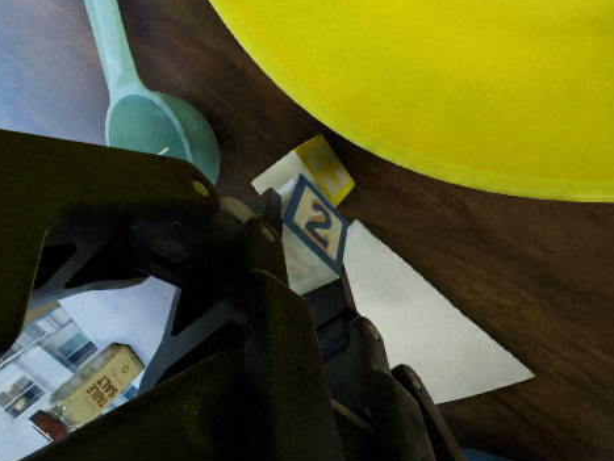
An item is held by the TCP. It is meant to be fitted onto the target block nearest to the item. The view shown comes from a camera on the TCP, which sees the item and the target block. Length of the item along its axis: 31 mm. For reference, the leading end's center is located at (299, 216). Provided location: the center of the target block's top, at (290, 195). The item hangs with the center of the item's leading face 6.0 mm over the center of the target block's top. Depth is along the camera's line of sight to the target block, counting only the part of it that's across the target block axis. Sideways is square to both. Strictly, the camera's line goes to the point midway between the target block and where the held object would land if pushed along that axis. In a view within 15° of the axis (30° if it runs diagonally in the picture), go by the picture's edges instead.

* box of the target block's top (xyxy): [249, 148, 335, 235]
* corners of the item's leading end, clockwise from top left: (251, 209), (300, 171), (350, 223), (299, 252)
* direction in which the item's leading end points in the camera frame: [0.20, -0.64, 0.74]
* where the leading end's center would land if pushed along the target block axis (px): (306, 210)
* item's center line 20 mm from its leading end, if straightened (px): (276, 240)
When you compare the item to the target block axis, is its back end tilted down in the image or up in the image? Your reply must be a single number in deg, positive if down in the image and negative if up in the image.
14.6
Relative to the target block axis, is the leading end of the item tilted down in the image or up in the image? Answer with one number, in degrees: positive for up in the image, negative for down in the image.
14.6
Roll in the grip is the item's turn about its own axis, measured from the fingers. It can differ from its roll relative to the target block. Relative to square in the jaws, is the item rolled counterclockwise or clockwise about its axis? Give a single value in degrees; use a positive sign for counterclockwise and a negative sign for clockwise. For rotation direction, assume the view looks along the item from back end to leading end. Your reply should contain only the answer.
1.2
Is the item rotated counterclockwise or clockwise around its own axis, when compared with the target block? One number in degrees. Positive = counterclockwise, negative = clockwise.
1.2
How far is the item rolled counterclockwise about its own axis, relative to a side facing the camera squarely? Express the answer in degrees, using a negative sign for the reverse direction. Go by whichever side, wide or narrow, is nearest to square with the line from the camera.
-29.5
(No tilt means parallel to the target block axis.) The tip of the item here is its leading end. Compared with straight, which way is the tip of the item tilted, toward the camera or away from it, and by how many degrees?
Away from the camera, 3.5°
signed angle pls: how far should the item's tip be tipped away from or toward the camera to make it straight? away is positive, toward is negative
-3.5°
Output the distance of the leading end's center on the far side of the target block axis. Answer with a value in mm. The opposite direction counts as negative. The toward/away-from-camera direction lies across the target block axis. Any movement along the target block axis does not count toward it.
-0.7
